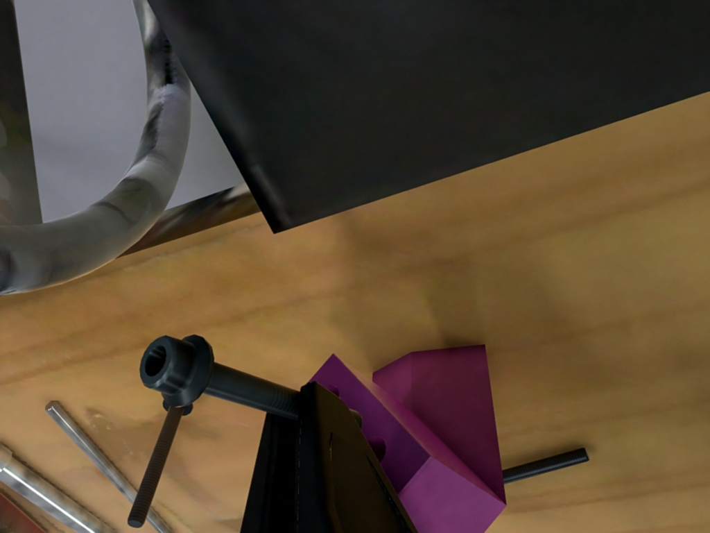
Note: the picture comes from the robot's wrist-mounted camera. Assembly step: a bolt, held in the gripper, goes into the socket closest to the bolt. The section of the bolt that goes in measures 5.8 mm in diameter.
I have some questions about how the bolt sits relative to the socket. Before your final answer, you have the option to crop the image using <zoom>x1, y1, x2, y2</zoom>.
<zoom>280, 360, 430, 510</zoom>
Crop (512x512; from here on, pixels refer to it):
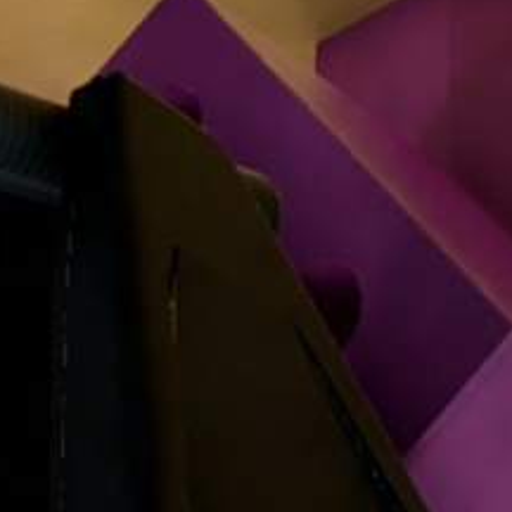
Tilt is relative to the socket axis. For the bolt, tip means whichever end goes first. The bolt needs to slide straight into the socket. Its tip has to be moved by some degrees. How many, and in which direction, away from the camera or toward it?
3 degrees, toward the camera.
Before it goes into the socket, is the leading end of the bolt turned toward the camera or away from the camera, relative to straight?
away
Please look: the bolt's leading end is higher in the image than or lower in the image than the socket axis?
Higher
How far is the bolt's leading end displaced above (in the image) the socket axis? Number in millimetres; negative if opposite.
3.2
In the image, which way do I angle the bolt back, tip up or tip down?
Tip down
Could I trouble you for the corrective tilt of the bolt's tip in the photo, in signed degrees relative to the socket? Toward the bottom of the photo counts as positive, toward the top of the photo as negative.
+8°
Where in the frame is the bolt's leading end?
x=252, y=216
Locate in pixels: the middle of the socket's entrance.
x=315, y=310
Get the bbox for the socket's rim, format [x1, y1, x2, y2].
[269, 258, 361, 365]
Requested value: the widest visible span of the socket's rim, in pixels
112
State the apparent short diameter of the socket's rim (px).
87
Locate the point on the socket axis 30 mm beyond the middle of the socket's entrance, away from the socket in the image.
x=56, y=160
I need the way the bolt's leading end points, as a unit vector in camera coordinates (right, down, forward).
[0.57, 0.38, 0.73]
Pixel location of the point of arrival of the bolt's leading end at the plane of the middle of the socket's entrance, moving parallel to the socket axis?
x=332, y=266
